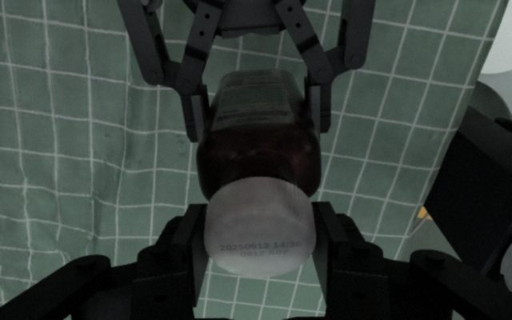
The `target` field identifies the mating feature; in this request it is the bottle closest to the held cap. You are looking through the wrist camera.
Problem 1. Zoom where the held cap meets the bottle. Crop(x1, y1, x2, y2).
crop(180, 130, 360, 310)
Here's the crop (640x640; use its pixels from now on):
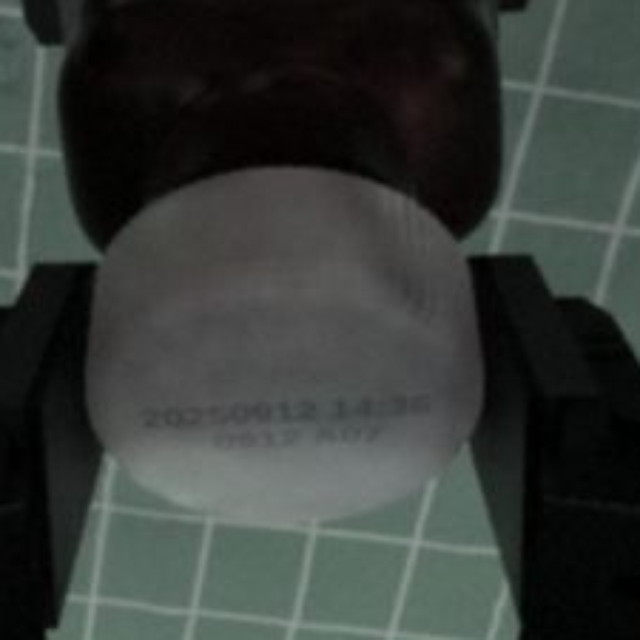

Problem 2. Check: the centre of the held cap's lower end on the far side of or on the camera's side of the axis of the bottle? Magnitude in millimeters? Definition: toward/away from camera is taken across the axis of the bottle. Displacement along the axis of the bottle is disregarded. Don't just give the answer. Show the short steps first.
Leading end at x=282, y=301, bottle at x=283, y=276
Gap along the axis ≈ 9.3 mm
Pushed straight on, it lands at x=282, y=256
Its miss has a component of 20.7 px towards the camera
Scale that way ≈ 7.21 px/mm
Offset = 20.7 / 7.21 = 2.9 mm
Final answer: Camera's side, 2.9 mm

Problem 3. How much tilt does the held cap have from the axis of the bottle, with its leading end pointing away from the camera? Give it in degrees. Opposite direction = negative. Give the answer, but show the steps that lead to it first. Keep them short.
If it were straight, the held cap would be seen about 34° from end-on
It's seen about 48° from end-on
Its back end leans 48 - 34 = 14° away from the camera, so its leading end points towards the camera
Final answer: -14

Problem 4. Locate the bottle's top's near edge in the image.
x=281, y=146

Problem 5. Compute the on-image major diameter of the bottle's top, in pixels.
294 px

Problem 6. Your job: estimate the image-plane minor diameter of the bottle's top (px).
246 px

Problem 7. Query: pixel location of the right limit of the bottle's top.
x=431, y=275

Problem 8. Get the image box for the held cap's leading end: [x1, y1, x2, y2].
[93, 163, 471, 417]

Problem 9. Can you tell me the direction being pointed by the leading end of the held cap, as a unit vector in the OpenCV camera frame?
[-0.01, -0.65, 0.76]
